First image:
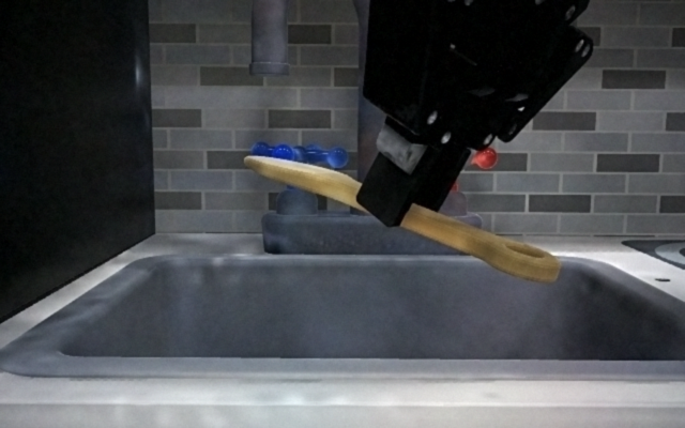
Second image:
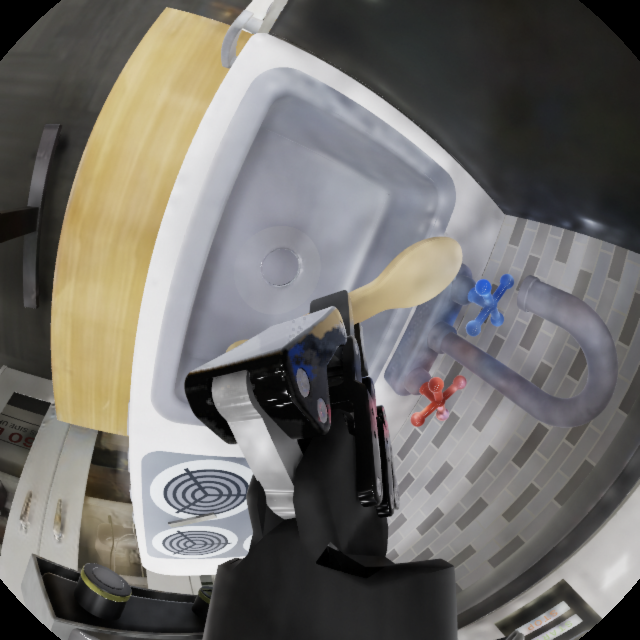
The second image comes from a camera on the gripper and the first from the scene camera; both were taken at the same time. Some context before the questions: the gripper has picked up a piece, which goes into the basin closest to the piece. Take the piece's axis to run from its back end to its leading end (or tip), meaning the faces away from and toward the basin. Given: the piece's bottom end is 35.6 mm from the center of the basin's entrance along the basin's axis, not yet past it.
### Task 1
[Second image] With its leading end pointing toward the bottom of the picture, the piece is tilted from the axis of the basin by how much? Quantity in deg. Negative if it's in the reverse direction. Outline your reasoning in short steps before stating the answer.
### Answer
Leading end at (346, 306)
10 mm back along its center line: (351, 316)
If it were straight, that would be at (354, 313)
The difference has a component of 3.0 px toward the bottom of the picture
At about 1.67 px/mm, that's 3.0 / 1.67 = 1.8 mm
Its back end leans asin(1.8 / 10) = 10° that way, so its leading end points toward the top of the picture
So: -10
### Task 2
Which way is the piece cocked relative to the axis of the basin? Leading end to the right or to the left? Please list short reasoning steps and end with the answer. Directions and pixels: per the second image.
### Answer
Leading end at (346, 306)
10 mm back along its center line: (351, 316)
If it were straight, that would be at (354, 313)
The difference has a component of 2.8 px to the left
At about 1.62 px/mm, that's 2.8 / 1.62 = 1.7 mm
Its back end leans asin(1.7 / 10) = 10° that way, so its leading end points to the right
So: Right
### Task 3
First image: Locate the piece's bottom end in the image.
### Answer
(378, 213)
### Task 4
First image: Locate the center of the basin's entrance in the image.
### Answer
(380, 295)
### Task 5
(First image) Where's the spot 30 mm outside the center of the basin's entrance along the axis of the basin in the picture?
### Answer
(381, 226)
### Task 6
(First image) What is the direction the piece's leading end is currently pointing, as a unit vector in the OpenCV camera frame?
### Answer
[-0.24, 0.95, 0.21]
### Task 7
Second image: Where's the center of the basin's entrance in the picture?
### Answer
(317, 288)
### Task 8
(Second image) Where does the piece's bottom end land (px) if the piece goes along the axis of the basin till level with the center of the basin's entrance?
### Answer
(321, 287)
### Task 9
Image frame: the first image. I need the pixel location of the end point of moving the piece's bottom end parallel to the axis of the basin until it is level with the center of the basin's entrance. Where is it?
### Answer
(377, 294)
